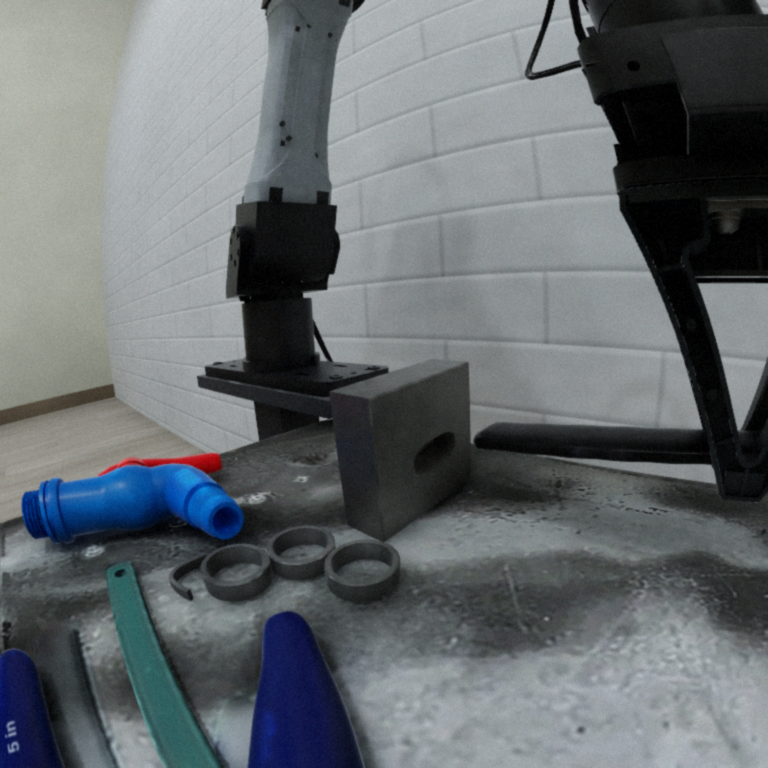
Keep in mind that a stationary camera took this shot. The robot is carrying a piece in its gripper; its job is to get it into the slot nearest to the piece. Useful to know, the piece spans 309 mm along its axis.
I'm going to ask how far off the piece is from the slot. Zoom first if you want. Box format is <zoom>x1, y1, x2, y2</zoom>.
<zoom>340, 310, 660, 630</zoom>
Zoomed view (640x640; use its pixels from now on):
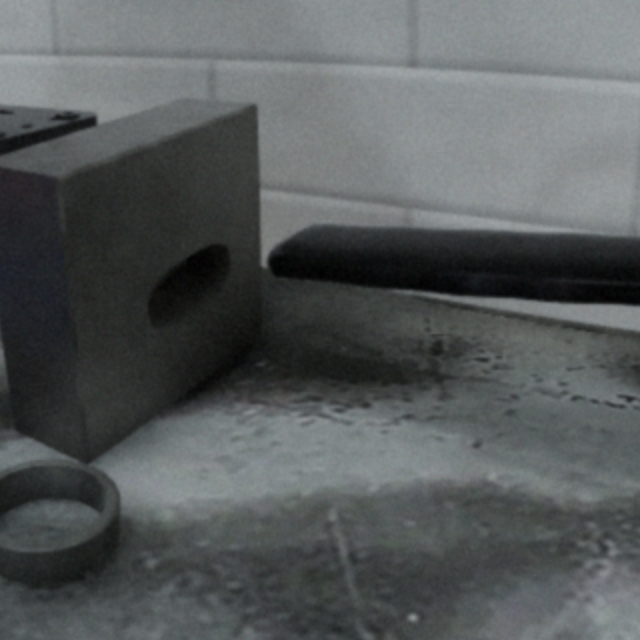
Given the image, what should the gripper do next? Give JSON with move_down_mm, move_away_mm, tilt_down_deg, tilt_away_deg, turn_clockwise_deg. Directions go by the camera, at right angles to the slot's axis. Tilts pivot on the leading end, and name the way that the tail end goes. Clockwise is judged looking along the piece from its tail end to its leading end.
{"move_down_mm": 10.1, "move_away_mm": -5.0, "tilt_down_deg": 6, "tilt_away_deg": 1, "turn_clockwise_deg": 0}
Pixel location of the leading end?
[286, 248]
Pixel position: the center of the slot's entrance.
[191, 284]
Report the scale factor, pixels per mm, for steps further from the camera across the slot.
2.9
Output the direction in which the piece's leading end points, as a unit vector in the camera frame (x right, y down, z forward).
[-0.74, 0.00, 0.68]
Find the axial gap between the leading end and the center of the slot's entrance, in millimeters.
15 mm
